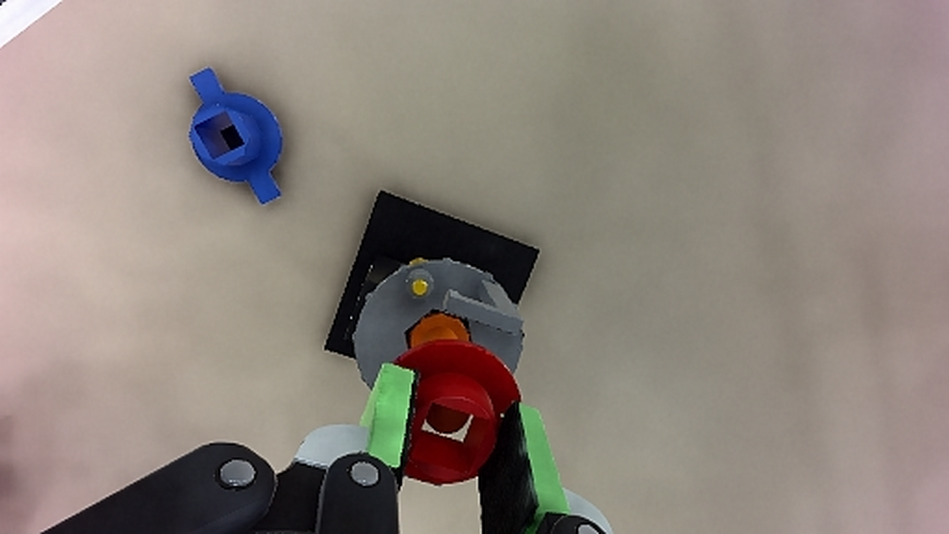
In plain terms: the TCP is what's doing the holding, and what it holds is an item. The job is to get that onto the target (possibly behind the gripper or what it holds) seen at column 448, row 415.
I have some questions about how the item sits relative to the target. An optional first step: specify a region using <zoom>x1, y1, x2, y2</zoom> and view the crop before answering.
<zoom>320, 300, 540, 520</zoom>
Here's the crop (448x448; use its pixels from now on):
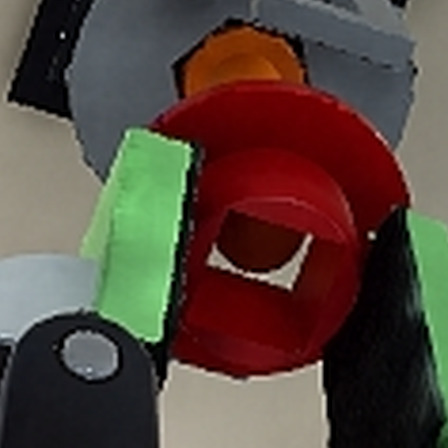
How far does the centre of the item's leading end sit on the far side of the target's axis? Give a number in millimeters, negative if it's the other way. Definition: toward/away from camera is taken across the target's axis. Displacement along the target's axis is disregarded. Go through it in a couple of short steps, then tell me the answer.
Leading end at [258, 222], target at [261, 235]
Gap along the axis ≈ 0.4 mm
Pushed straight on, it lands at [258, 221]
Its miss has a component of 14.9 px towards the camera
Scale that way ≈ 6.97 px/mm
Offset = 14.9 / 6.97 = 2.1 mm
=> -2.1
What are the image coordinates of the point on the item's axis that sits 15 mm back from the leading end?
[265, 279]
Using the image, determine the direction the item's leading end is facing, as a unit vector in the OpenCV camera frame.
[-0.11, -0.18, 0.98]
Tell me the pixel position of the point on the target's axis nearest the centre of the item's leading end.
[261, 237]
